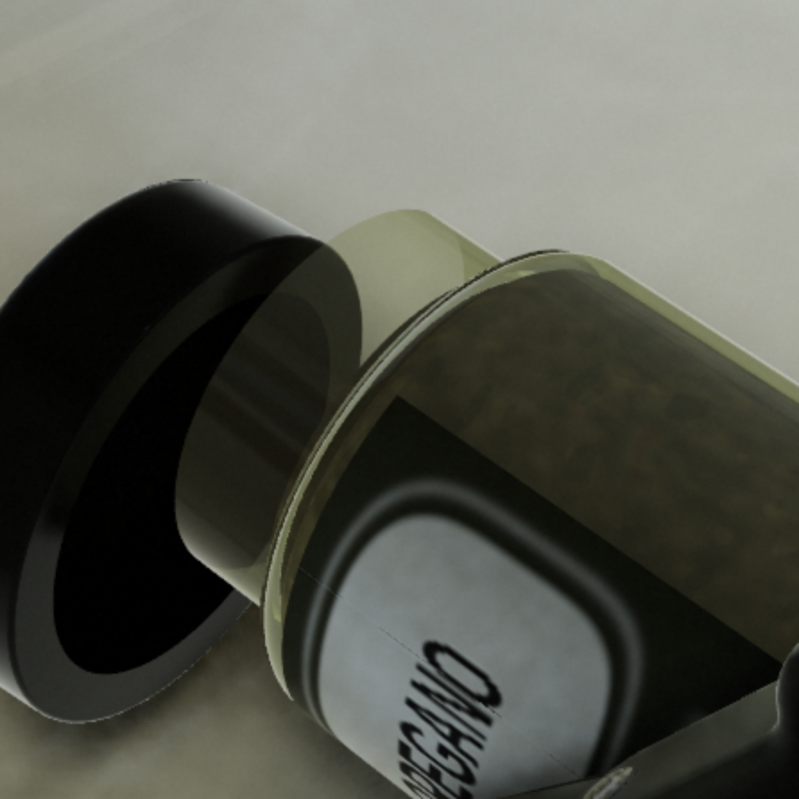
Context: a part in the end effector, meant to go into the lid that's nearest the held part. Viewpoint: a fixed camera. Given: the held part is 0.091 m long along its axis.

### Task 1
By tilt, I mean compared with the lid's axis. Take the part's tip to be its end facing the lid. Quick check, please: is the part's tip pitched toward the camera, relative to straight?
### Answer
No
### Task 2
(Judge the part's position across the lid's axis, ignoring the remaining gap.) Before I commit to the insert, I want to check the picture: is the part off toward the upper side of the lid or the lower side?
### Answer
It's off toward the upper side in the picture.
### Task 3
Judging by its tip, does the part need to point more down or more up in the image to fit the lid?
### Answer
down
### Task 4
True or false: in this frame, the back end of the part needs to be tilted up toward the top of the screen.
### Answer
True
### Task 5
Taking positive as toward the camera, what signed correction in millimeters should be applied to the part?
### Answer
+6.8 mm
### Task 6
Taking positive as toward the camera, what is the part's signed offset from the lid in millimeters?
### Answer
-6.8 mm
